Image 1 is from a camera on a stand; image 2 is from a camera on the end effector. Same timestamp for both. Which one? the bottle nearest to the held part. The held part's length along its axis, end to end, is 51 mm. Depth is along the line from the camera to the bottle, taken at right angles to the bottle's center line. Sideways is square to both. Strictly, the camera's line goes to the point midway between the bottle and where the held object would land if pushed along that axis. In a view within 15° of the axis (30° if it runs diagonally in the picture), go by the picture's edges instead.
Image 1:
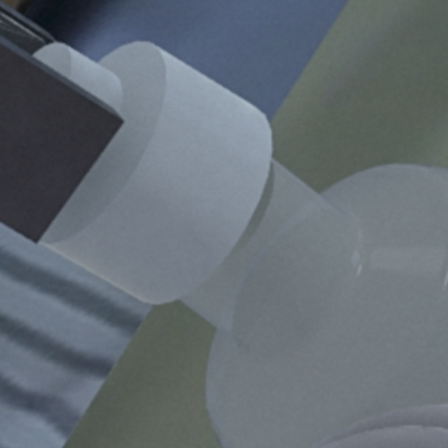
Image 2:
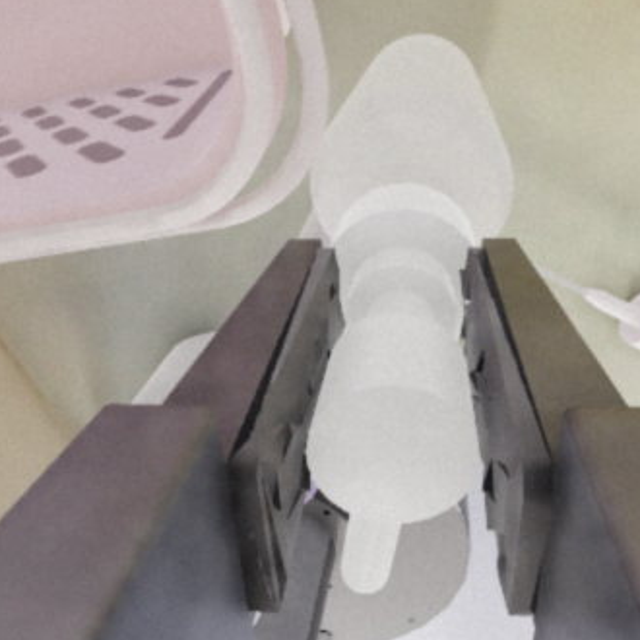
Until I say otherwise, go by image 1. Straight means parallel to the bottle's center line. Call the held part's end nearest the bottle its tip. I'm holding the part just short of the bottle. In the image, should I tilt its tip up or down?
Down
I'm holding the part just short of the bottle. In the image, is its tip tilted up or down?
Up
